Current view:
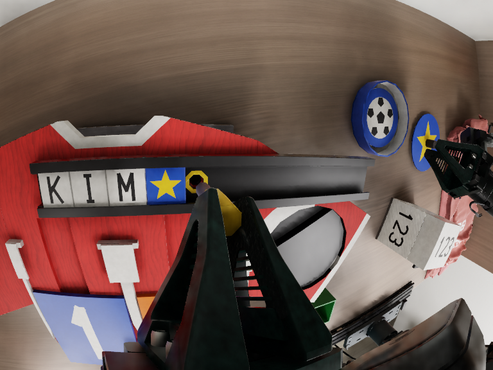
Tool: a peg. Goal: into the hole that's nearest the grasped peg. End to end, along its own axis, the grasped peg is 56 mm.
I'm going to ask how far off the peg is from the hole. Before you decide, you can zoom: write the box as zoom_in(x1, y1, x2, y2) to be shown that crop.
zoom_in(150, 140, 250, 240)
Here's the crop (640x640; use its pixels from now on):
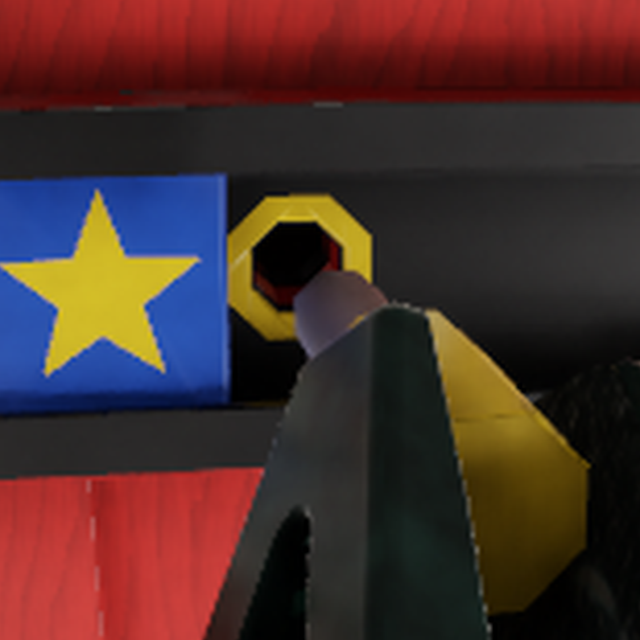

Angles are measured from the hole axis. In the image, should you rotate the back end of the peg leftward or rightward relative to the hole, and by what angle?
Leftward, 3°

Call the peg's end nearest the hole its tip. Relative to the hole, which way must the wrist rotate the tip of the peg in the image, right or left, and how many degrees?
Right, 3 degrees

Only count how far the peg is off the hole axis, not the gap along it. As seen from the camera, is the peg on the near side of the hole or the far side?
near

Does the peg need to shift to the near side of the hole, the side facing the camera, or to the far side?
far

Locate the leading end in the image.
[332, 304]

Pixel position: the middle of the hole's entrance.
[297, 267]

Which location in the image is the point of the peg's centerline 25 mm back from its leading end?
[385, 381]

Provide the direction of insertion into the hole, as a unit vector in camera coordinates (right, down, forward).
[-0.30, -0.28, 0.91]

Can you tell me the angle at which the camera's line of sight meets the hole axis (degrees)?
17

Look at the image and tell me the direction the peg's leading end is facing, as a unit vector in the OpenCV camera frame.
[-0.36, -0.27, 0.89]

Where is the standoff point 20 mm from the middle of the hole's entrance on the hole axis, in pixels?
[318, 317]

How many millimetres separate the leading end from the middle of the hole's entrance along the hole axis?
27.6 mm

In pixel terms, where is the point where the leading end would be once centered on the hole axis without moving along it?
[327, 339]

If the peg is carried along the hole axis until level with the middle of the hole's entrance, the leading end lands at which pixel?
[302, 237]

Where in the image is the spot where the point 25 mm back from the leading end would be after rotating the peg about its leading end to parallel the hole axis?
[369, 386]
